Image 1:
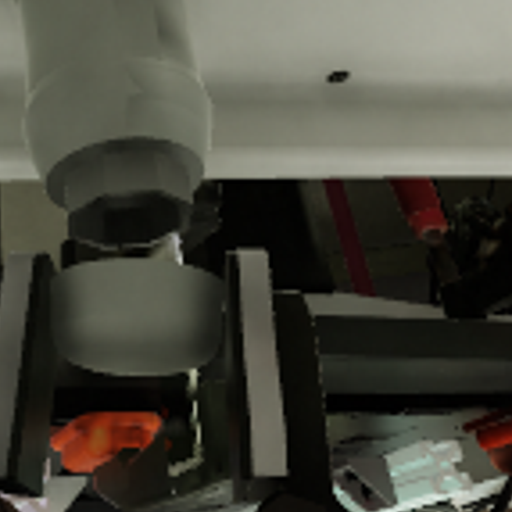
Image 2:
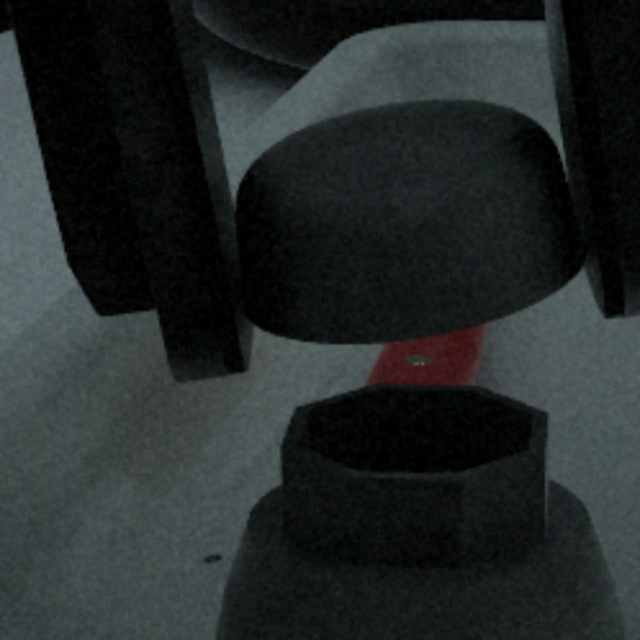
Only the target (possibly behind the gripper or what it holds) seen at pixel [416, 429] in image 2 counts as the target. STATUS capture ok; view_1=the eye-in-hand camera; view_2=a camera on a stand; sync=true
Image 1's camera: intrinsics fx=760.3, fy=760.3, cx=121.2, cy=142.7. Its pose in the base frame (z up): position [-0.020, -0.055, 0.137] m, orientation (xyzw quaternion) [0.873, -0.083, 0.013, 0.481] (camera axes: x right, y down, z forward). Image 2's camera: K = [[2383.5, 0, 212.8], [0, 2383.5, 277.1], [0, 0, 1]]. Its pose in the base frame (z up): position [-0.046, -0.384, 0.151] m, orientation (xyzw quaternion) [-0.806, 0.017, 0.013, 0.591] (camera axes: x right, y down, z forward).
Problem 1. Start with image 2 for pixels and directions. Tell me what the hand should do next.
Tilt the gripped object's tail end 8° right and 3° farther from the camera, pivoting on its leading end. Shift the gripped object 0.17 cm closer to the camera. Then slide it straight on.
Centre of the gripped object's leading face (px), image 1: (137, 289)
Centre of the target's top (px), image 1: (130, 221)
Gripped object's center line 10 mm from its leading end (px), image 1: (136, 346)
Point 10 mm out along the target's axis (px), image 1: (136, 270)
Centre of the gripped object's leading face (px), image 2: (412, 272)
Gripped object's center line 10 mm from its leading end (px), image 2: (394, 167)
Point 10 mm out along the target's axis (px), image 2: (414, 324)
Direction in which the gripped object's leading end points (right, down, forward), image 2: [0.18, 0.92, 0.34]
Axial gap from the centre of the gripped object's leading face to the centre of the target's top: 1.43 cm
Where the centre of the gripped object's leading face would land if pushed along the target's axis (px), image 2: (414, 422)
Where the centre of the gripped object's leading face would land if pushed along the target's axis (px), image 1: (128, 217)
